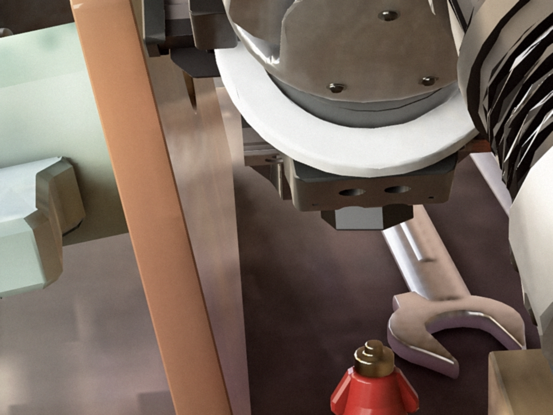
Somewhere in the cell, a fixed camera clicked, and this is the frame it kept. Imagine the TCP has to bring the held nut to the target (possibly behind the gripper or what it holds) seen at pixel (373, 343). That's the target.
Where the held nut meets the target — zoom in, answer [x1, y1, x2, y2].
[250, 150, 510, 410]
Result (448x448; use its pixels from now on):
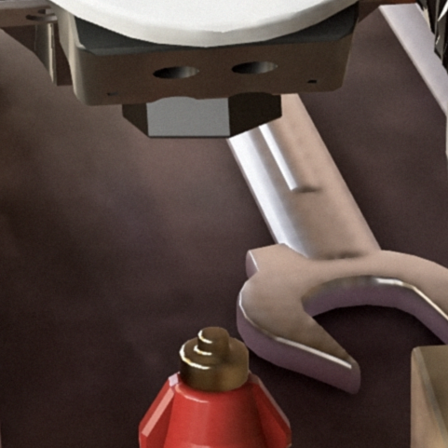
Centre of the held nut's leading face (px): (202, 118)
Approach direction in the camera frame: [0.03, 0.92, 0.40]
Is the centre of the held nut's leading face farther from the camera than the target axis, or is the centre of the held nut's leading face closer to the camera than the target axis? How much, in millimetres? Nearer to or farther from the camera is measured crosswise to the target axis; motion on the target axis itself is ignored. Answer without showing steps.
Farther, 2.4 mm
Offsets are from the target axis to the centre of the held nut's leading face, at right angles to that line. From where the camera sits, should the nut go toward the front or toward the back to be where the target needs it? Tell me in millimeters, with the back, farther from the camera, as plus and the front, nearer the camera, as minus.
-2.4 mm
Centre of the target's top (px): (213, 332)
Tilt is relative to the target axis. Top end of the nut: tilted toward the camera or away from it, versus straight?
Away
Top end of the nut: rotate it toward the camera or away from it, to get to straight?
Toward
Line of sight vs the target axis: 63°
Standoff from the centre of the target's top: 35.8 mm
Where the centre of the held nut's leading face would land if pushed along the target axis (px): (205, 325)
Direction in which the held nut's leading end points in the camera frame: [0.07, 0.96, 0.28]
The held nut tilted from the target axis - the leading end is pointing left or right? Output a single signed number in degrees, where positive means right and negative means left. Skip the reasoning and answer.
2
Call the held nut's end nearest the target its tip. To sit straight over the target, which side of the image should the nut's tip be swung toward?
Left
